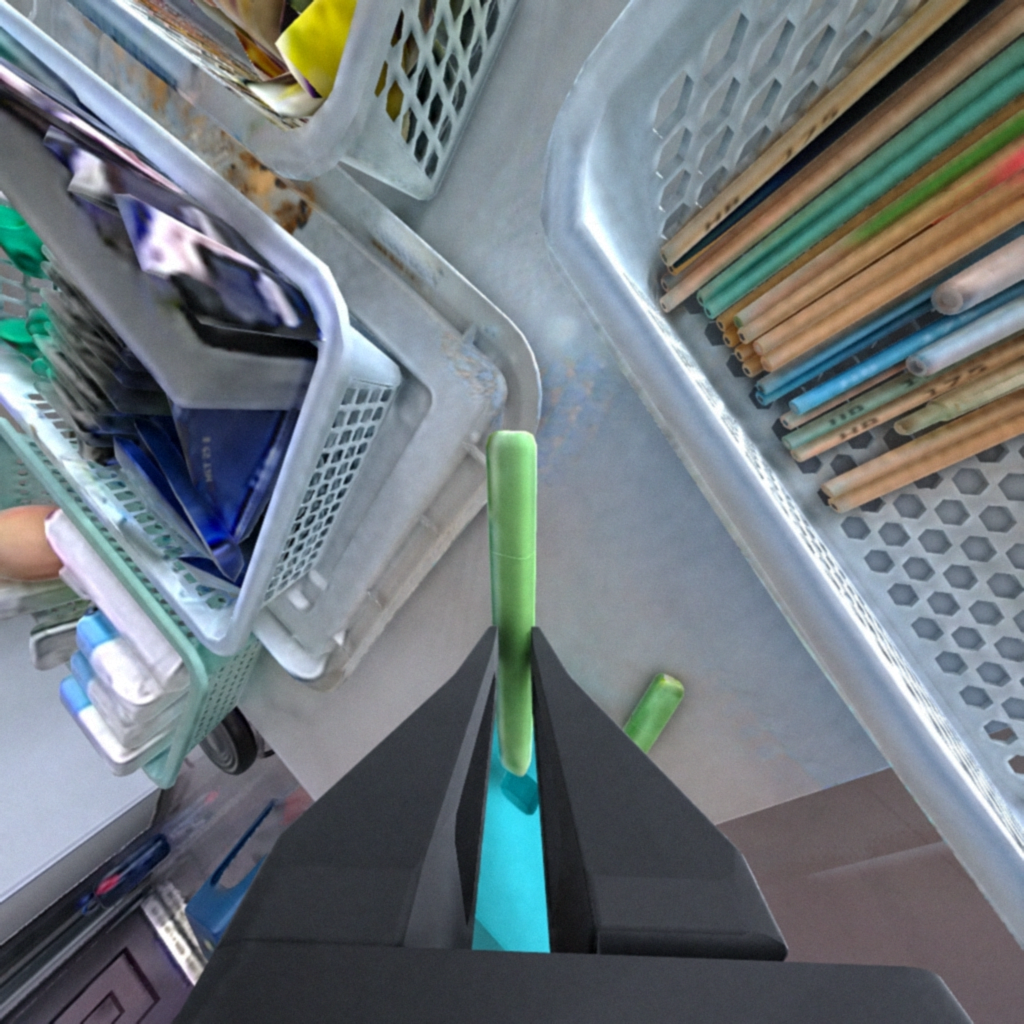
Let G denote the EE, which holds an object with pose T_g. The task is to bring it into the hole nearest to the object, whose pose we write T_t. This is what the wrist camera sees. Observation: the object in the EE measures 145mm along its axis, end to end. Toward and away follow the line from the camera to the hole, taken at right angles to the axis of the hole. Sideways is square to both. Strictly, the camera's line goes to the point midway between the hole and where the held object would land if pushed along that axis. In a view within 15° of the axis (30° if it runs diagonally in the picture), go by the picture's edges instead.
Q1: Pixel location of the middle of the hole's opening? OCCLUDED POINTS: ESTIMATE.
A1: (520, 789)

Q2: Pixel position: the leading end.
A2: (514, 764)

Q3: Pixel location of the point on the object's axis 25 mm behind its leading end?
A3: (514, 724)

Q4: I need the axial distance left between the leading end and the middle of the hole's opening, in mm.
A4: 17.9 mm

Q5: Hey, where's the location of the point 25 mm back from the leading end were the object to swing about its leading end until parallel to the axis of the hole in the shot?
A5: (531, 726)

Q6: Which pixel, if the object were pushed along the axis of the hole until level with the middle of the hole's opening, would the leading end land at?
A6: (503, 788)

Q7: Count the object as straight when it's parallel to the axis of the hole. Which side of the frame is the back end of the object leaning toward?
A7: Left

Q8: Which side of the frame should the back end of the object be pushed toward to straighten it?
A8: Right

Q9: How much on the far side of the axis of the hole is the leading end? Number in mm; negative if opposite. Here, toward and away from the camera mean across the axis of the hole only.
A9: -4.8

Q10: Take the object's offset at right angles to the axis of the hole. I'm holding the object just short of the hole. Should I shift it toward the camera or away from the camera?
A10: I should shift it away from the camera.

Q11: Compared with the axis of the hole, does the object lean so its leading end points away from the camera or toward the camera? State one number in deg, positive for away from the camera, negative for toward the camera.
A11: +8

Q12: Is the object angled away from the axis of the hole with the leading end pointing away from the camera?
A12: yes
